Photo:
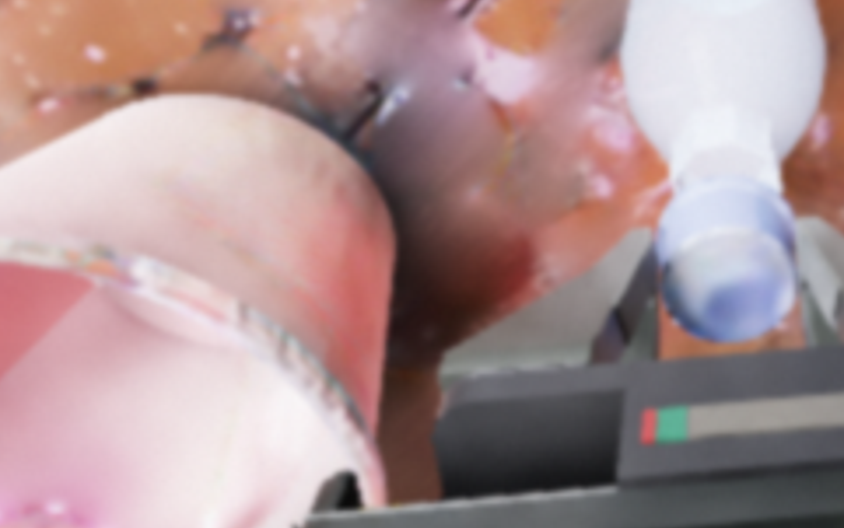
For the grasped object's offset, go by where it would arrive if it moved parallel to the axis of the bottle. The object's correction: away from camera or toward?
Toward the camera.

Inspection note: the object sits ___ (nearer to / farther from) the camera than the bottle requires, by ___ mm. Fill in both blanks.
Farther from, 5.7 mm

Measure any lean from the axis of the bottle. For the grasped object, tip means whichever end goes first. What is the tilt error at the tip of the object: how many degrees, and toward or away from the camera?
6° away from the camera

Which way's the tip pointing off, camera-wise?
Away from the camera.

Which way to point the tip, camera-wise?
Toward the camera.
